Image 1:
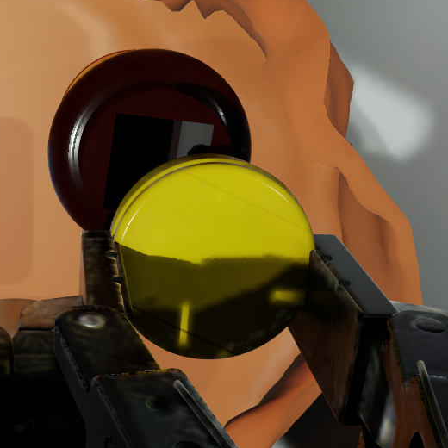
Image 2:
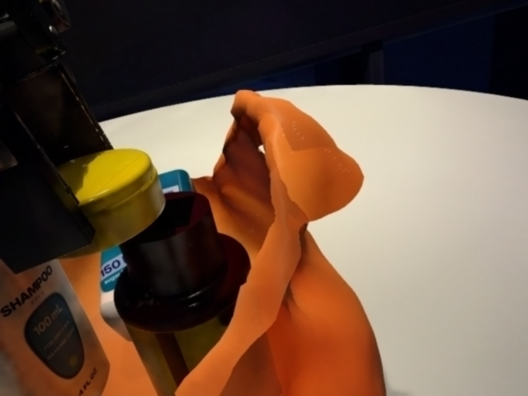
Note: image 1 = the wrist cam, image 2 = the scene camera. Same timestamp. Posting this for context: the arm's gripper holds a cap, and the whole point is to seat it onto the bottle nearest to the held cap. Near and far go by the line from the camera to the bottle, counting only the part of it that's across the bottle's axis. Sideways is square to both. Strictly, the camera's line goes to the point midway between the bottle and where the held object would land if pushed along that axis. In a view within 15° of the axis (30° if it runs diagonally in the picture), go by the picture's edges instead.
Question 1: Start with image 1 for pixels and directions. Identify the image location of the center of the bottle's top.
(157, 167)
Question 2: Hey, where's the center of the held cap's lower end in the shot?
(202, 247)
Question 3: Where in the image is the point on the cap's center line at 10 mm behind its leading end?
(209, 260)
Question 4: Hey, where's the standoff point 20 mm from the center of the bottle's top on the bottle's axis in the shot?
(166, 181)
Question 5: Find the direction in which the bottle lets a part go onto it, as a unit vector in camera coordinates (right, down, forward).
[0.06, -0.26, 0.96]
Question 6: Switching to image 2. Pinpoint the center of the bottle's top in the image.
(161, 214)
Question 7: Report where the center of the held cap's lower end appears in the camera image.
(101, 219)
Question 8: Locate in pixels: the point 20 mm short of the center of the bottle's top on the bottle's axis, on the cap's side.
(143, 160)
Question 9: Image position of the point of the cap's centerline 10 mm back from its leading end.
(88, 190)
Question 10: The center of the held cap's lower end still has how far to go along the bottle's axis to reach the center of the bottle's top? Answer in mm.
8.1 mm
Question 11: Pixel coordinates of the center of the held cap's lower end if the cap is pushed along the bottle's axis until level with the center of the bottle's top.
(110, 240)
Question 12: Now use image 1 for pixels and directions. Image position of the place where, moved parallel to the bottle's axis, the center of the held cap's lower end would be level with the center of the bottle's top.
(197, 239)
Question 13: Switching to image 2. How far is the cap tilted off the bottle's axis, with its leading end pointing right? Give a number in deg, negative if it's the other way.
1
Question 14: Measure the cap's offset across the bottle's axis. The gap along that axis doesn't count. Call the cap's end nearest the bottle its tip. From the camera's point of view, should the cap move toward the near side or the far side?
Toward the far side.
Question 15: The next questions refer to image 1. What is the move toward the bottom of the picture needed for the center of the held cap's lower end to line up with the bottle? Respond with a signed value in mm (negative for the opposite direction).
-15.8
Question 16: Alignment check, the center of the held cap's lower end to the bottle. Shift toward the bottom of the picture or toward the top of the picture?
Up
